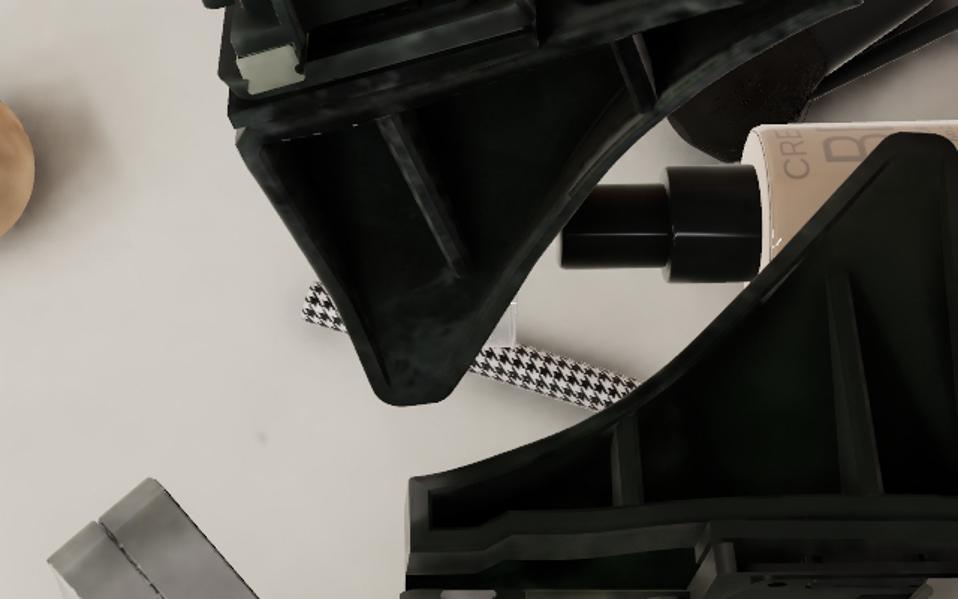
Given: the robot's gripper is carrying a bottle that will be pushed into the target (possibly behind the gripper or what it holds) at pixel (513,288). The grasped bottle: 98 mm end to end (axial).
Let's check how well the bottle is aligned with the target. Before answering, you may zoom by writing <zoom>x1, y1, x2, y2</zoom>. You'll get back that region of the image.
<zoom>380, 0, 850, 470</zoom>
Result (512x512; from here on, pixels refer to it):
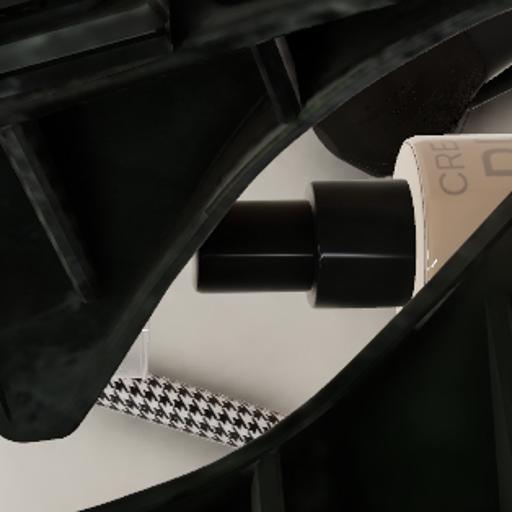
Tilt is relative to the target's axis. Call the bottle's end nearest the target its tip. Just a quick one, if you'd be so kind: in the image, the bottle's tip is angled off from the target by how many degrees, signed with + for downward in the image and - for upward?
+2.0°
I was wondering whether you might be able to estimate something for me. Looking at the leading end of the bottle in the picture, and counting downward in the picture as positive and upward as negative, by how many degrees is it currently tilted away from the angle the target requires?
+2.0°
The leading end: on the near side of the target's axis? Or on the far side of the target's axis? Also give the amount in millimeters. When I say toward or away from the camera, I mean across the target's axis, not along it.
Can't tell exactly from this view: probably between 7.0 mm to the near side and 14.0 mm to the far side. A closer look or another angle would help.
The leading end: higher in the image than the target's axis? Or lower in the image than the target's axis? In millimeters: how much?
11.4 mm higher
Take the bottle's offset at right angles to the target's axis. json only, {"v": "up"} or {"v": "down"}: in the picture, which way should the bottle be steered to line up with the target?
{"v": "down"}
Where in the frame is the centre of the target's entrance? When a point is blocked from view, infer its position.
(145, 314)
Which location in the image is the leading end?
(191, 248)
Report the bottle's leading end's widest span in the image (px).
93
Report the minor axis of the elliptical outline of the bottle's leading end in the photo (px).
8
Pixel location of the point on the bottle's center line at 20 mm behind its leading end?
(306, 245)
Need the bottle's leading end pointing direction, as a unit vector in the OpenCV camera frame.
[-1.00, 0.03, -0.05]
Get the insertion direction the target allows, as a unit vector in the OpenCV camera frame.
[-1.00, -0.01, -0.04]
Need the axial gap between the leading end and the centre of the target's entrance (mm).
8.6
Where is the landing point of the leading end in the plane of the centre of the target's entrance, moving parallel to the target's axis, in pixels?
(142, 247)
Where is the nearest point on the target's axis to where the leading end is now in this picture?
(196, 314)
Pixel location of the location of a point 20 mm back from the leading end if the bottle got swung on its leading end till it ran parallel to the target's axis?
(306, 249)
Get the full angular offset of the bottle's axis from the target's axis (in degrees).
2.1
